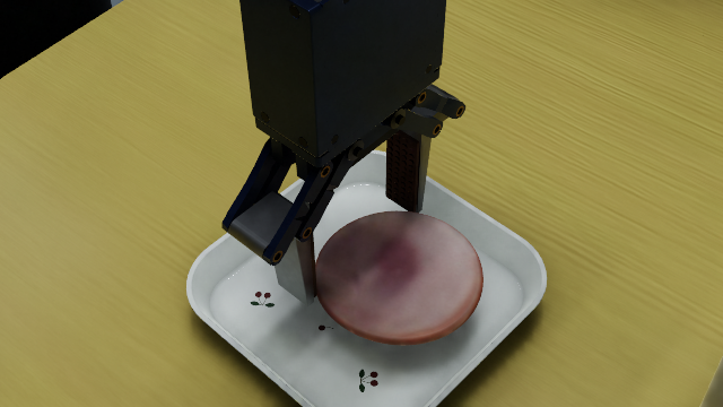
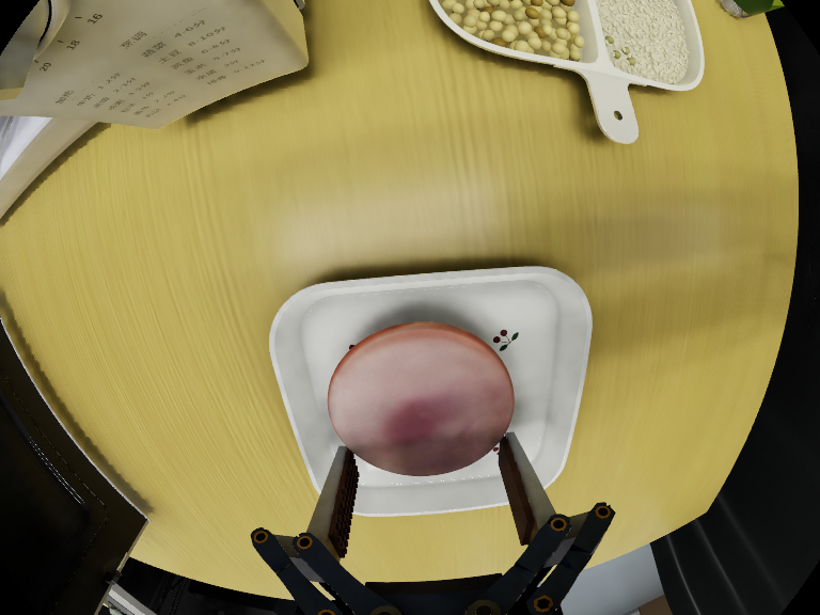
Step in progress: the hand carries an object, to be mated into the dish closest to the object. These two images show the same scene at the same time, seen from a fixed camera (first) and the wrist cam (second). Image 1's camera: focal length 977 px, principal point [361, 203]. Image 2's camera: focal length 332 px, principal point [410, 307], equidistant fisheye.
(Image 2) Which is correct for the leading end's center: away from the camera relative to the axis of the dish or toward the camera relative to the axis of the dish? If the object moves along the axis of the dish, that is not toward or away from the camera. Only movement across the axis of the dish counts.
toward
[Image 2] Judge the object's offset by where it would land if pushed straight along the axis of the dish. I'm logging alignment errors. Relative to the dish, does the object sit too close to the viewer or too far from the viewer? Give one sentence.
It sits too close to the viewer.
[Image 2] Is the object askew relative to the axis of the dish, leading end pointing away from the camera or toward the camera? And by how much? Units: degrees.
0°
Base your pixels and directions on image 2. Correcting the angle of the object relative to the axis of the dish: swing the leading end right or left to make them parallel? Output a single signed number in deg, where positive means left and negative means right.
1
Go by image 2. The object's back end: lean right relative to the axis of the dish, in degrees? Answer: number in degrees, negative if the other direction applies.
-1
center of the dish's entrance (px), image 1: [366, 276]
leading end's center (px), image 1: [398, 277]
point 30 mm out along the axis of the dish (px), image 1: [366, 239]
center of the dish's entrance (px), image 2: [439, 425]
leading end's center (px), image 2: [422, 408]
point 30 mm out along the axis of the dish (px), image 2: [445, 468]
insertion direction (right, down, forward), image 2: [-0.01, -0.32, 0.95]
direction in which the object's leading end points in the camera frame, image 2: [0.00, -0.32, 0.95]
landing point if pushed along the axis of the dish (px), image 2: [421, 402]
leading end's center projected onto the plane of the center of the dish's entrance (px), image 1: [398, 283]
